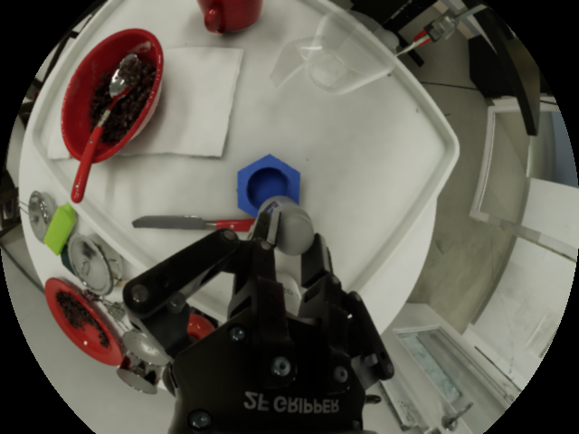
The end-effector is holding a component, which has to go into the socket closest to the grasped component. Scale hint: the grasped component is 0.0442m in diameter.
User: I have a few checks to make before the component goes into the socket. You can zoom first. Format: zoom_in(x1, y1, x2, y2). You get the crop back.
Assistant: zoom_in(200, 120, 350, 270)
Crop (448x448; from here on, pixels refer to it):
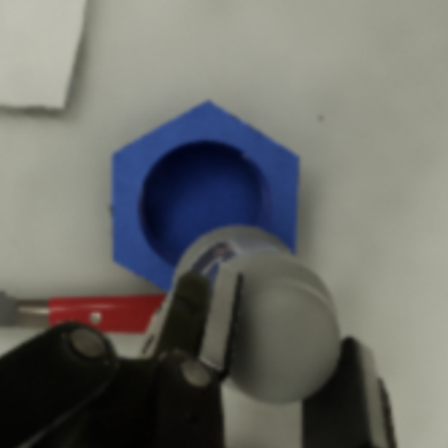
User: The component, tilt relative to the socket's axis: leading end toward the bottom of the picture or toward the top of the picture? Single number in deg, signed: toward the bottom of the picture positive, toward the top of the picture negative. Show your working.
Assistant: Leading end at (237, 290)
50 mm back along its center line: (267, 328)
If it were straight, that would be at (257, 339)
The difference has a component of 10.8 px toward the top of the picture
At about 3.69 px/mm, that's 10.8 / 3.69 = 2.9 mm
Its tail end leans asin(2.9 / 50) = 3° that way, so its leading end points toward the bottom of the picture
Final answer: 3
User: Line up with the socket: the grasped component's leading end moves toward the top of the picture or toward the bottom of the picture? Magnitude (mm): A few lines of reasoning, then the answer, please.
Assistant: Leading end at (237, 290), socket at (205, 208)
Gap along the axis ≈ 3.9 mm
Pushed straight in, it lands at (236, 287)
Its miss has a component of 80.4 px toward the bottom of the picture
Scale that way ≈ 2.92 px/mm
Offset = 80.4 / 2.92 = 27.5 mm
Final answer: 27.5 mm up
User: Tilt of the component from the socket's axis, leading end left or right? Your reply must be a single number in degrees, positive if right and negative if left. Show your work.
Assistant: Leading end at (237, 290)
50 mm back along its center line: (267, 328)
If it were straight, that would be at (257, 339)
The difference has a component of 9.2 px right
At about 3.86 px/mm, that's 9.2 / 3.86 = 2.4 mm
Its tail end leans asin(2.4 / 50) = 3° that way, so its leading end points left
Final answer: -3
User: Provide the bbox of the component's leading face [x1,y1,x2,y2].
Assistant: [171, 225, 300, 353]
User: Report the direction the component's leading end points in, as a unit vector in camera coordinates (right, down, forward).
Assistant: [-0.20, -0.19, 0.96]
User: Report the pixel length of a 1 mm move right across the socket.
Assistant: 3.0
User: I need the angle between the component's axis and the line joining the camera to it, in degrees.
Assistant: 14
